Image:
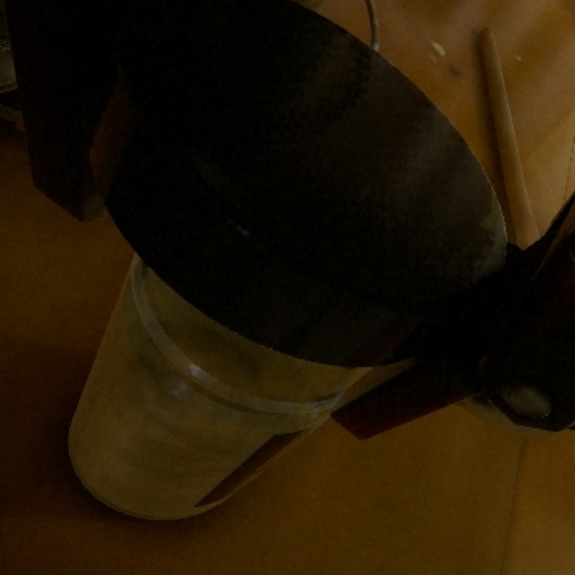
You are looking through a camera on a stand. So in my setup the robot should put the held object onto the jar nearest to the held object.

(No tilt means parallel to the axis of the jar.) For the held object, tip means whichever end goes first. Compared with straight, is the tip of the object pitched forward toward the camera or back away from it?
The tip is pitched forward toward the camera.
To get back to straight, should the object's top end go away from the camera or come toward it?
Toward
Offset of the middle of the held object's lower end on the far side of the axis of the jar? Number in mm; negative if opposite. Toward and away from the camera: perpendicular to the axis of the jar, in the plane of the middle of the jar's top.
-8
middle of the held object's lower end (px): (311, 212)
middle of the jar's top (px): (312, 256)
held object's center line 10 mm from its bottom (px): (350, 156)
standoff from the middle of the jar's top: 15 mm
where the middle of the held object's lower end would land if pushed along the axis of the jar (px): (268, 276)
